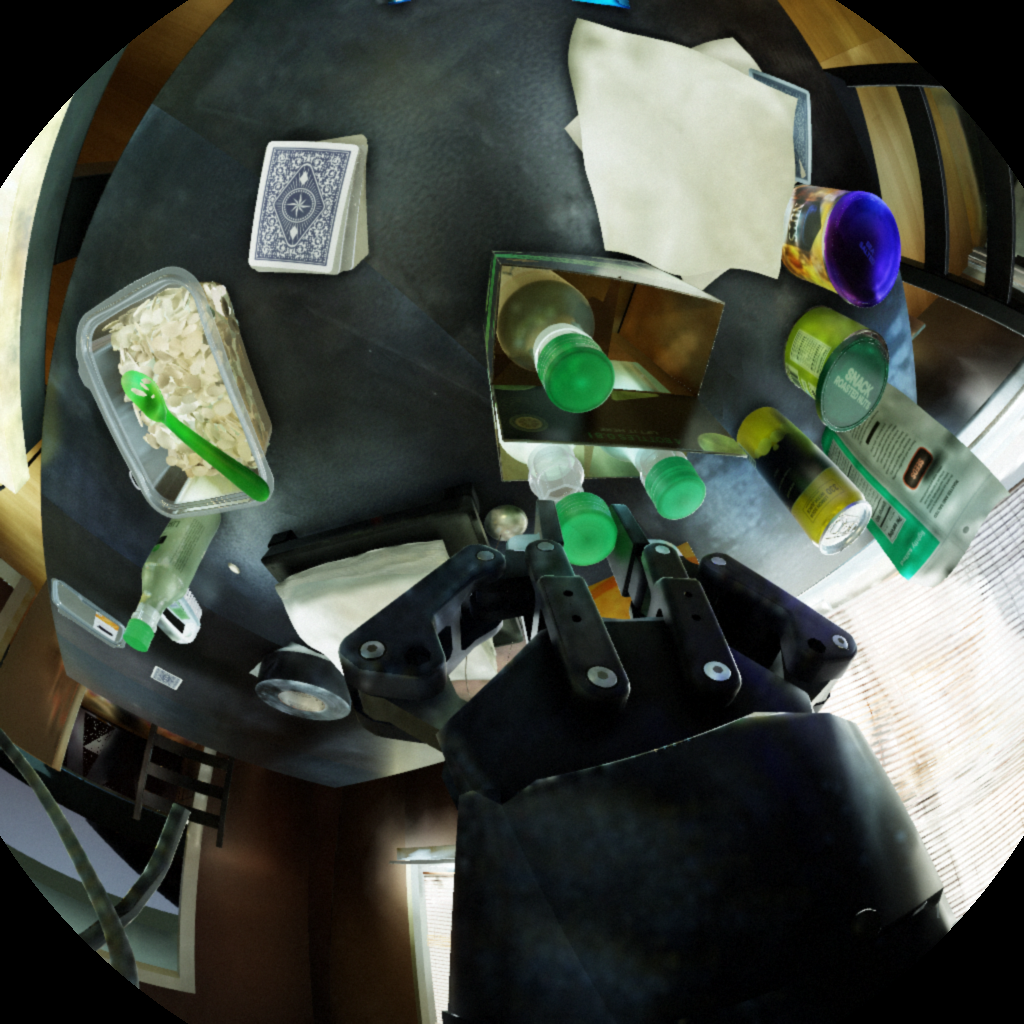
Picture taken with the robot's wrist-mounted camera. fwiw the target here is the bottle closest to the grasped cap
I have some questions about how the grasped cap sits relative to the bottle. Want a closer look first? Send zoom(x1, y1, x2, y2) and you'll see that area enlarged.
zoom(520, 460, 630, 570)
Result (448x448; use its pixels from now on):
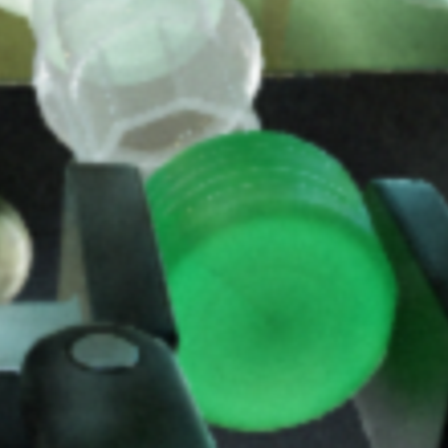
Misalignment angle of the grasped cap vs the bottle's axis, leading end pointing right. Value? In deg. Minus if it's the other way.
0
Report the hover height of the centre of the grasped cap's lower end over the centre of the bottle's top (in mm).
5.9 mm
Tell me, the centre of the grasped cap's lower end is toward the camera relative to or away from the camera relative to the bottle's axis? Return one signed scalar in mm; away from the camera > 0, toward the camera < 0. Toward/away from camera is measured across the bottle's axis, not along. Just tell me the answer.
5.4
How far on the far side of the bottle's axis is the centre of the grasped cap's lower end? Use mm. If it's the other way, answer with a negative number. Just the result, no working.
5.4
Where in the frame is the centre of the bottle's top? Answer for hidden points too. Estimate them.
[180, 174]
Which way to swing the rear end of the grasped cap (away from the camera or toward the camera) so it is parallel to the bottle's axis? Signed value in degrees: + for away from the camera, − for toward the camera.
16
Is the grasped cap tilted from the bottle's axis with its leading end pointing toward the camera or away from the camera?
Away
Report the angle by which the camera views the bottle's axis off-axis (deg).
42°
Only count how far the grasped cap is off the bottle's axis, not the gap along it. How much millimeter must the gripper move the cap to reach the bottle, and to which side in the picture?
4.1 mm to the left
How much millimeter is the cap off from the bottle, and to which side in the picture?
4.1 mm to the right
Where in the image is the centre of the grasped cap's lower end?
[242, 237]
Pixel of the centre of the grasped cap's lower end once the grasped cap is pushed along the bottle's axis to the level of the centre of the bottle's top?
[229, 199]
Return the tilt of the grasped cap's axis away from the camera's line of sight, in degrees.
29°
